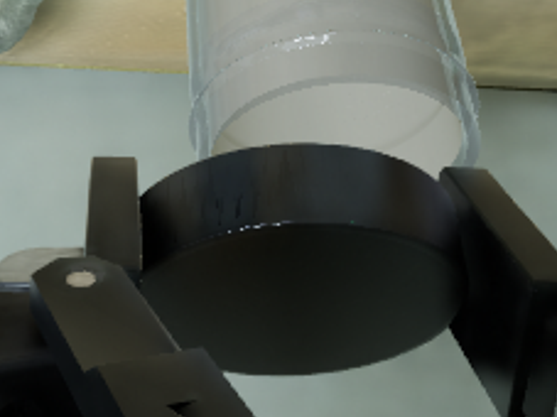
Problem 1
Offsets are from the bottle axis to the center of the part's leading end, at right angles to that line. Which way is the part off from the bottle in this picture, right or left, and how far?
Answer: Left, 10 mm
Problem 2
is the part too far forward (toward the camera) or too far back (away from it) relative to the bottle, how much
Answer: too far forward, 4 mm
